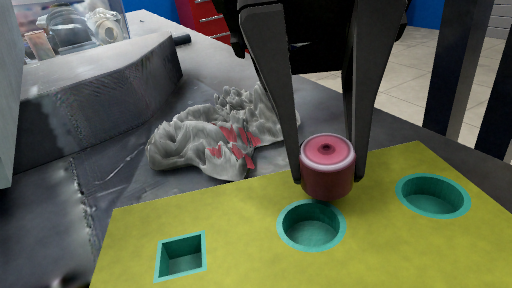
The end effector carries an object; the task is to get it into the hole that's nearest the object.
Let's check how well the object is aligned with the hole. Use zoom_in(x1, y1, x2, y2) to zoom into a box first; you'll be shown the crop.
zoom_in(240, 108, 420, 288)
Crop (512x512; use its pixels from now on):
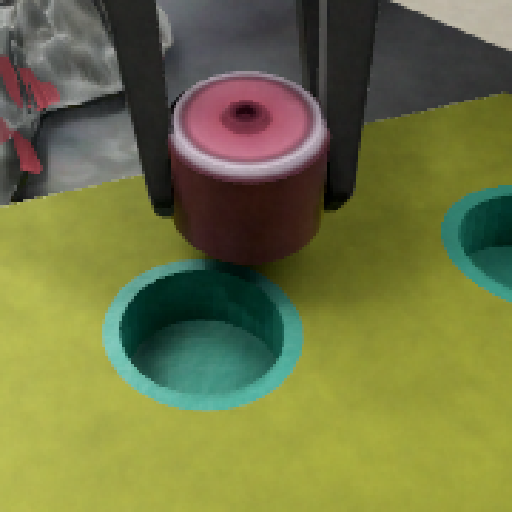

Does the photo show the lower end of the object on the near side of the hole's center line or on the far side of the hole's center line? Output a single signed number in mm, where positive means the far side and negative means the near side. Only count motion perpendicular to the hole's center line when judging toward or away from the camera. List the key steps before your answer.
Lower end at (245,204), hole at (200,327)
Gap along the axis ≈ 11.9 mm
Pushed straight in, it lands at (246,256)
Its miss has a component of 71.9 px to the far side
Scale that way ≈ 4.28 px/mm
Offset = 71.9 / 4.28 = 16.8 mm
Answer: 16.8

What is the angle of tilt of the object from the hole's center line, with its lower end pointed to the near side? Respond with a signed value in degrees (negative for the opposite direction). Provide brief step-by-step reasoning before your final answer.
If it were straight, the object would be seen about 50° from end-on
It's seen about 42° from end-on
Its top leans 50 - 42 = 8° to the near side, so its lower end points to the far side
Answer: -8
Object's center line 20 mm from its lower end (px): (245,117)
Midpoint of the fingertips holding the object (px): (248,209)
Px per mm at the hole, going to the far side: 4.7
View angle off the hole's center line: 42°
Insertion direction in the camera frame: [0.14, 0.83, 0.53]
